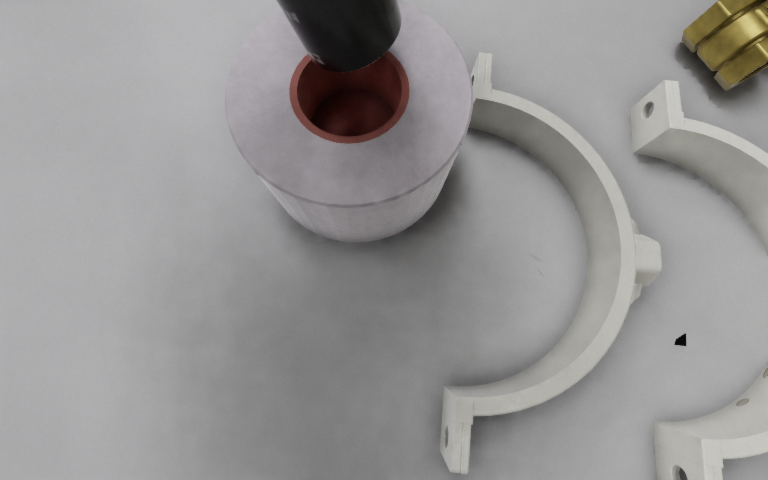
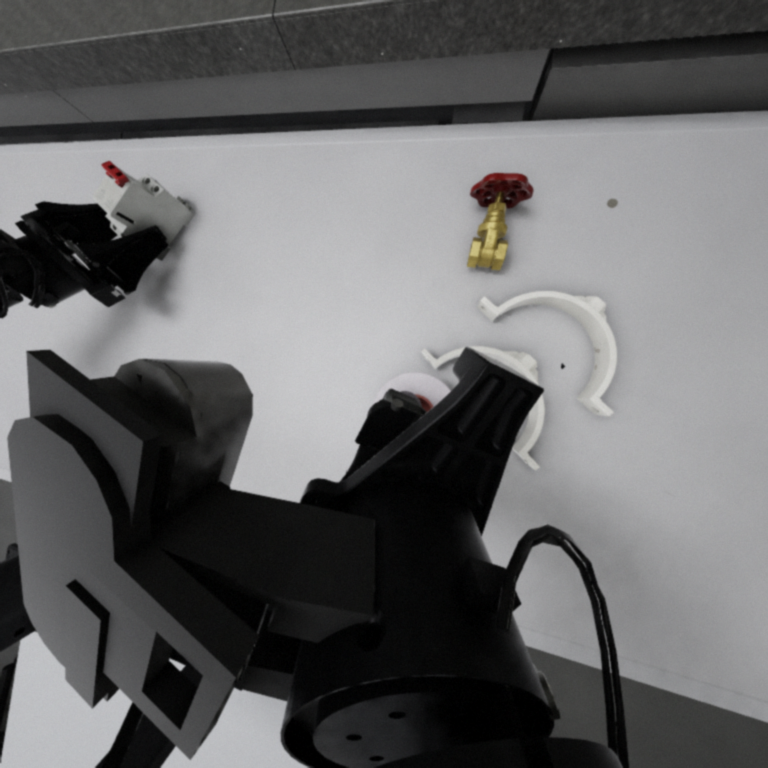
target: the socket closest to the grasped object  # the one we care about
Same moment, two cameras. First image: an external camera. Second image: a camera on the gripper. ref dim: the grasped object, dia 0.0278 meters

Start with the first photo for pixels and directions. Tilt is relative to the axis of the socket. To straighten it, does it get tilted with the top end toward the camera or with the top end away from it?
Top toward

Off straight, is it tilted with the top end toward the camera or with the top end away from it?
Top away

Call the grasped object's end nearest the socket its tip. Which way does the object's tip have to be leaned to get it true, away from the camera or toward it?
Away

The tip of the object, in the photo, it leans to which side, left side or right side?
right

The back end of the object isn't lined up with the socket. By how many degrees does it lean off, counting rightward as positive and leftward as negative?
-15.6°

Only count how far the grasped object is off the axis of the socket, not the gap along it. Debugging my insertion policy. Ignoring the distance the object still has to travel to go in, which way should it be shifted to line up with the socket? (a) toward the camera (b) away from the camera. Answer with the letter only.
a

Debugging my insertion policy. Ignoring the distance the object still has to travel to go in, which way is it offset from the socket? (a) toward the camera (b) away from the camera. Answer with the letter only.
b

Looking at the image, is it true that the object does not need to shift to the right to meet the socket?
Yes
